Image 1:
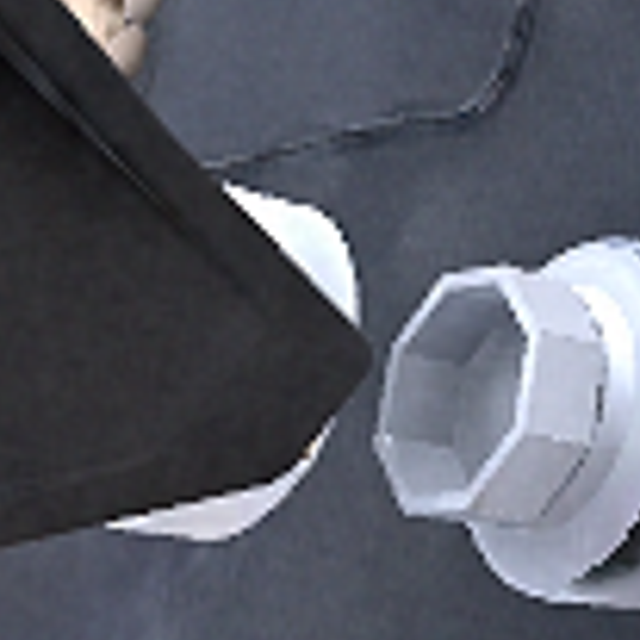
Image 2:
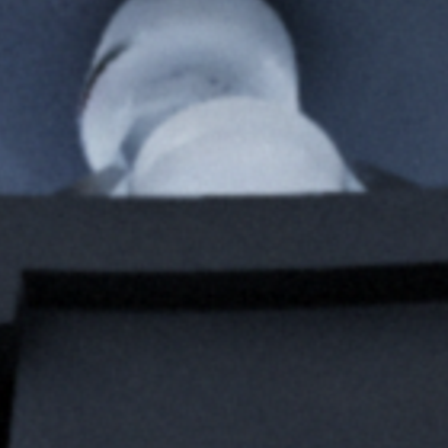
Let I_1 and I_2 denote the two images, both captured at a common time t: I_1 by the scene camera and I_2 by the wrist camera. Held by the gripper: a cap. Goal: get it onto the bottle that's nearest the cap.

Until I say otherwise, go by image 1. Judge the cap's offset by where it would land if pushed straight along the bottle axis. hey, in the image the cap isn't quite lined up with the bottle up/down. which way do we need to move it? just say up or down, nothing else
up
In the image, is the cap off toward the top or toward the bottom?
Bottom
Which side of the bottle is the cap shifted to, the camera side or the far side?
The far side, 7.7 mm.
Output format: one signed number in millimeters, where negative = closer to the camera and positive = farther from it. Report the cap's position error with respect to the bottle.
7.7
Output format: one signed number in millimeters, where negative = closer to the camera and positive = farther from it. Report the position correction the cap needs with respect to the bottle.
-7.7
